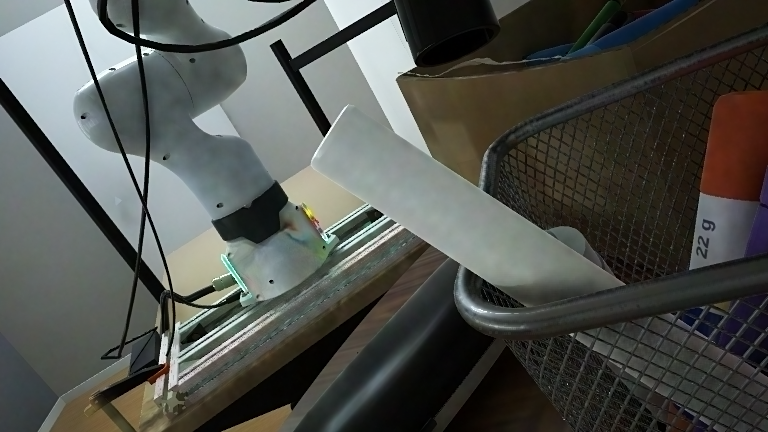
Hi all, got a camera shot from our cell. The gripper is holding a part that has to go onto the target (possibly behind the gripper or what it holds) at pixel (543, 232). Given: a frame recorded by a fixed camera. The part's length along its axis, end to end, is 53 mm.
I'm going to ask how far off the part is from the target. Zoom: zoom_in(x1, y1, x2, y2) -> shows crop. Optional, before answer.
zoom_in(330, 0, 630, 300)
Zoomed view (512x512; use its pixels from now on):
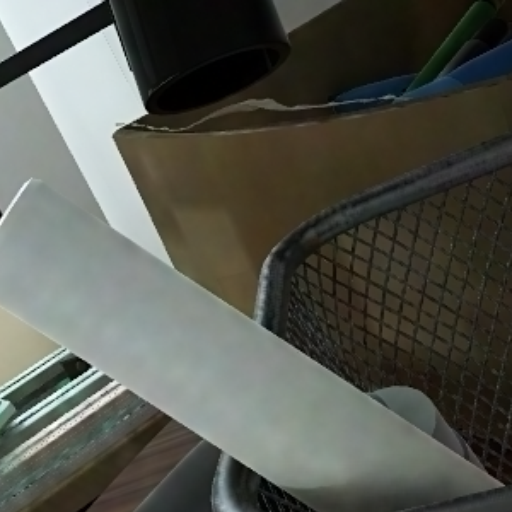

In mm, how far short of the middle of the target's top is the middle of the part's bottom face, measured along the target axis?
45.5 mm

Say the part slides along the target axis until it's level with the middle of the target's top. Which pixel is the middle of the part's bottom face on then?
(352, 388)

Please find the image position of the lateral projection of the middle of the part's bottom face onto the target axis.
(227, 81)

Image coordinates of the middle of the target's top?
(364, 396)

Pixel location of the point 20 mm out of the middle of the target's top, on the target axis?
(308, 268)

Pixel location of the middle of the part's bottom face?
(217, 81)

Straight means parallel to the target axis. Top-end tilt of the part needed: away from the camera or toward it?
The top end needs tilting 24.5° toward the camera.

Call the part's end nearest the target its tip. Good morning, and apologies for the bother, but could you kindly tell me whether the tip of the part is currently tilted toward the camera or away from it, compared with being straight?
Toward

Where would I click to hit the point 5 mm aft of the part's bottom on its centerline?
(203, 42)

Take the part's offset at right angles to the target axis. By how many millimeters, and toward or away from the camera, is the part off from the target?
3.3 mm away from the camera.

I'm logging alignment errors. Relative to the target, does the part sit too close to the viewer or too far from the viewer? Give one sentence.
It sits too far from the viewer.
